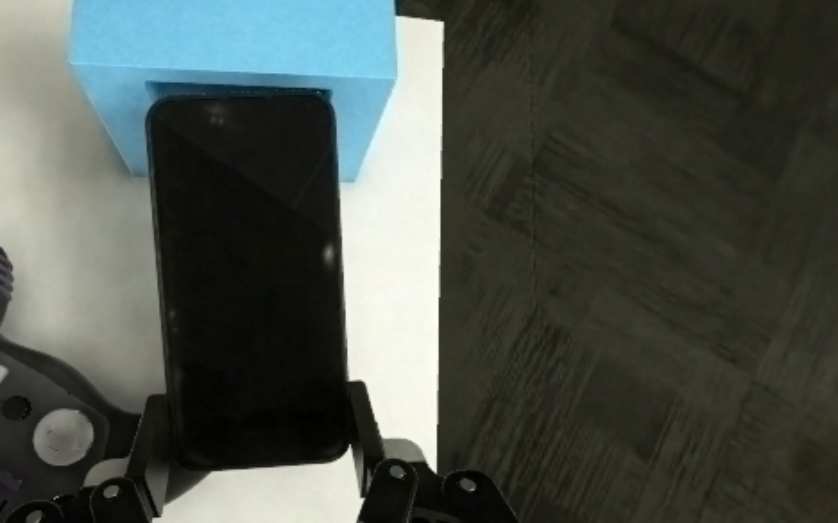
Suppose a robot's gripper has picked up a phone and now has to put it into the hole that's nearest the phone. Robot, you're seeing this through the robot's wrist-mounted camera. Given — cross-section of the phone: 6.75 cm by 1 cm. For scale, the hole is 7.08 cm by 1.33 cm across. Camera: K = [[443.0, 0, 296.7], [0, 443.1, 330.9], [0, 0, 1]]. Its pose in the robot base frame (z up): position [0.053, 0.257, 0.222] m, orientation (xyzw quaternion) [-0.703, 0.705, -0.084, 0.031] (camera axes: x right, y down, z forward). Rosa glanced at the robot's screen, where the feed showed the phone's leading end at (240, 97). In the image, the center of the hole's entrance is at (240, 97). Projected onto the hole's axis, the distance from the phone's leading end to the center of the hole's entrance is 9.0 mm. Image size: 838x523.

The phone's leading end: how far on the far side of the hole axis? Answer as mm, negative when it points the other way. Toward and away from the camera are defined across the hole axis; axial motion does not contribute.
-12.0

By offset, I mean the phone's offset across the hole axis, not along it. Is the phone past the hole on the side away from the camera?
No

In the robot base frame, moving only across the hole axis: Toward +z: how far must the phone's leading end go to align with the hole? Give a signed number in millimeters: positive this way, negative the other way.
-12.0

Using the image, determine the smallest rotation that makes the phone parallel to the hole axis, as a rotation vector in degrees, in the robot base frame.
[0, 13, -4]

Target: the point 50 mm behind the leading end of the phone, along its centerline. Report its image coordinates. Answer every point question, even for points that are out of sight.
(249, 237)

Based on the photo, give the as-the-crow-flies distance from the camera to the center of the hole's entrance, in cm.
19.6 cm

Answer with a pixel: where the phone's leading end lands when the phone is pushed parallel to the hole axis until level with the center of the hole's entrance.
(240, 74)

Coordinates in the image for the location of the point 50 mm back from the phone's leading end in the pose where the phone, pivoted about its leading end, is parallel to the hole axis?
(238, 229)

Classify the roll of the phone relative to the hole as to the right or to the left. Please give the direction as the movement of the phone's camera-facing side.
Left

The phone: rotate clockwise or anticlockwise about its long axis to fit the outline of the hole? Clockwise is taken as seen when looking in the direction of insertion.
Clockwise

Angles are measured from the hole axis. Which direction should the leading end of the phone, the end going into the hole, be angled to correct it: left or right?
right

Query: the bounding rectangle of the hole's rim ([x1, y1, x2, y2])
[143, 80, 333, 111]

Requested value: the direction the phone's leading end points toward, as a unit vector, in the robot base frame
[0.97, 0.06, 0.23]

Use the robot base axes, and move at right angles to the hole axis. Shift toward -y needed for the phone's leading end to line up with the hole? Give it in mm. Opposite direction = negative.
-0.5

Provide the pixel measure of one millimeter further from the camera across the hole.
1.7

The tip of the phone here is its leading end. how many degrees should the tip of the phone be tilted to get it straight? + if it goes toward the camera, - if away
-13°

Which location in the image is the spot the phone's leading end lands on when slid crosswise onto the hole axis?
(240, 118)

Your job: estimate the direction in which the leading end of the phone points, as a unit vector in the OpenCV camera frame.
[-0.06, -1.00, -0.08]

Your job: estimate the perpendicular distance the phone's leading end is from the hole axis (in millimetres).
12.0 mm
